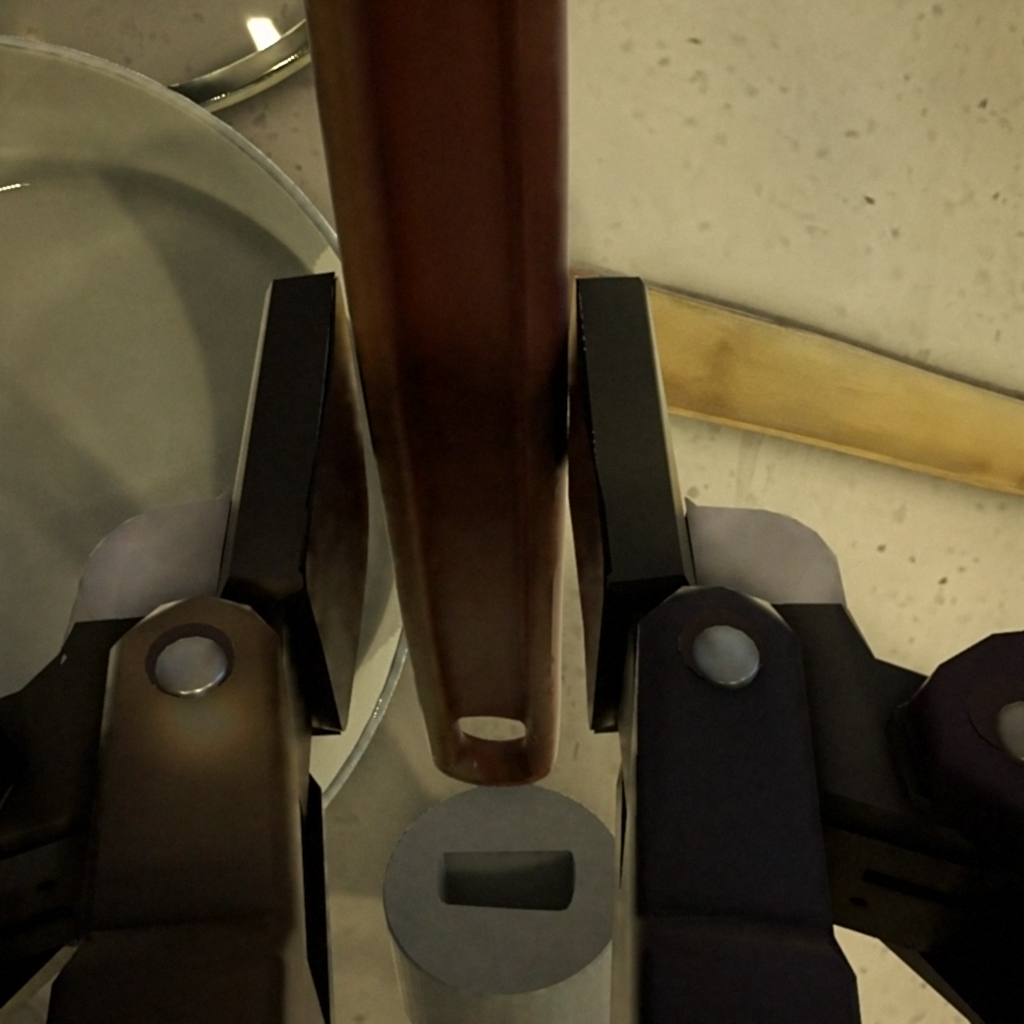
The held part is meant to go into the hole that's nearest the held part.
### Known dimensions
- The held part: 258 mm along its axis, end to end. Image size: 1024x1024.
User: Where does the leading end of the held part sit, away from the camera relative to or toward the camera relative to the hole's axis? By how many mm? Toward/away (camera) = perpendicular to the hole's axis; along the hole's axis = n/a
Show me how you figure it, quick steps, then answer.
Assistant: Leading end at (495, 769), hole at (506, 880)
Gap along the axis ≈ 35.0 mm
Pushed straight in, it lands at (504, 891)
Its miss has a component of 10.6 px toward the camera
Scale that way ≈ 4.67 px/mm
Offset = 10.6 / 4.67 = 2.3 mm
Answer: Toward, 2.3 mm
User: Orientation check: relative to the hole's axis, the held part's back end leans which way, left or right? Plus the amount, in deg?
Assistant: 0 deg
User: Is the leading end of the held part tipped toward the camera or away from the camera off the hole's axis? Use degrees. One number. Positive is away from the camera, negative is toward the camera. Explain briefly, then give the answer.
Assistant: If it were straight, the held part would be seen about 39° from end-on
It's seen about 21° from end-on
Its back end leans 39 - 21 = 18° toward the camera, so its leading end points away from the camera
Answer: 18
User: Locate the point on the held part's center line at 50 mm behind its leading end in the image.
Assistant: (486, 630)
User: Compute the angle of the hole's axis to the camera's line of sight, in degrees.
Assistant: 34 deg
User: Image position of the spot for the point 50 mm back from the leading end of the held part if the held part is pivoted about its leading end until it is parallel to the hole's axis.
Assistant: (478, 541)
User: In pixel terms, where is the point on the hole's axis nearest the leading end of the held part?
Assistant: (497, 759)
